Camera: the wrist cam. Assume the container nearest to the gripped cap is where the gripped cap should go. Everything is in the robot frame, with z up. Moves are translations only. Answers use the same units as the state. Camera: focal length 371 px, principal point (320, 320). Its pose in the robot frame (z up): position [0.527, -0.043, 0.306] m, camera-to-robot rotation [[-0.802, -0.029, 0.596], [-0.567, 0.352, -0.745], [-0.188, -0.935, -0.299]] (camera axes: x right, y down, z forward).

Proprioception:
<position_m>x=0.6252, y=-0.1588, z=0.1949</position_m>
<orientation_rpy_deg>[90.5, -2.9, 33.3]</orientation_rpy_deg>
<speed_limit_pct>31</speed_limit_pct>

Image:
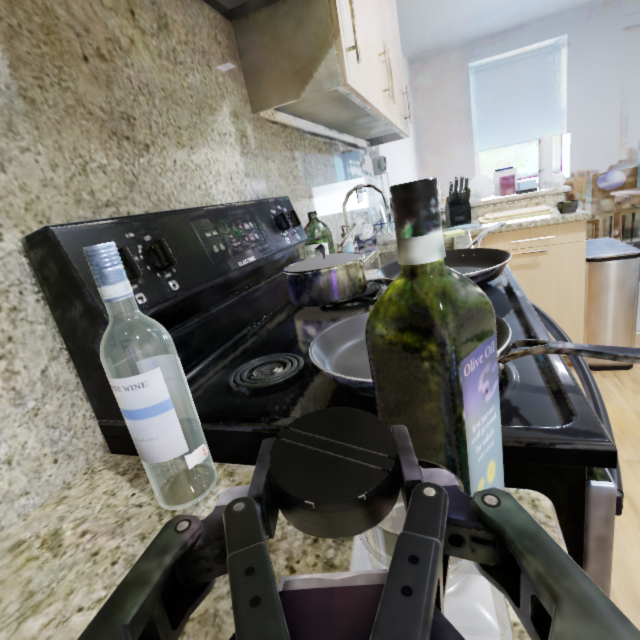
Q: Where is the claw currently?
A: x=0.6252, y=-0.1588, z=0.1949
